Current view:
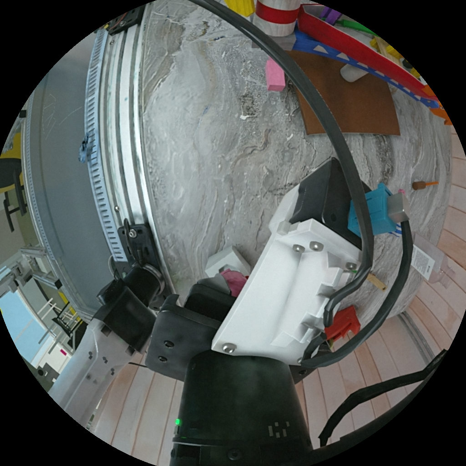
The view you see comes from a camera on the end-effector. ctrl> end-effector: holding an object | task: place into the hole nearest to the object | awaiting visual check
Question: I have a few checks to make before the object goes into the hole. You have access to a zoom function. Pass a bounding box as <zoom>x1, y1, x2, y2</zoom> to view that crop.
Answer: <zoom>190, 230, 290, 330</zoom>
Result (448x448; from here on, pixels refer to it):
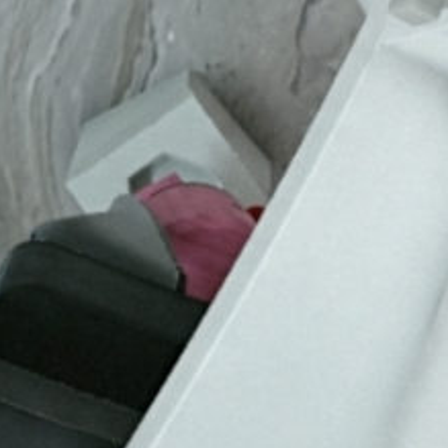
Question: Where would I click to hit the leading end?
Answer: (181, 227)
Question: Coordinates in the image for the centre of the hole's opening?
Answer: (177, 207)
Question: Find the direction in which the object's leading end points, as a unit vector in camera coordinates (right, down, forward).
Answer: [-0.13, -0.02, 0.99]
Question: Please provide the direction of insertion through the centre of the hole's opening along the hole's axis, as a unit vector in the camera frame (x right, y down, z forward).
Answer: [-0.10, -0.03, 0.99]
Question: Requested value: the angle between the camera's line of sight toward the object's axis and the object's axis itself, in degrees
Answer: 18.3°
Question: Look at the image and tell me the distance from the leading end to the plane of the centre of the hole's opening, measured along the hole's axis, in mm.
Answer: 26.7 mm
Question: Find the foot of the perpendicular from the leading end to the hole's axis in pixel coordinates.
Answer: (185, 235)
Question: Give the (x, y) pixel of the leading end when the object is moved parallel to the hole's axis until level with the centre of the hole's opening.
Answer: (174, 200)
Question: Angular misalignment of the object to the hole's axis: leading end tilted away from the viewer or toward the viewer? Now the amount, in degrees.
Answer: away, 0.4°
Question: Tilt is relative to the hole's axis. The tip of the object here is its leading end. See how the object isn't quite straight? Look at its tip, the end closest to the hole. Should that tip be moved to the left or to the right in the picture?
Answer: Right
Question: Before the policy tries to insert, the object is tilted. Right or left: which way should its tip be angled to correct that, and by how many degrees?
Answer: Right, 1.7 degrees
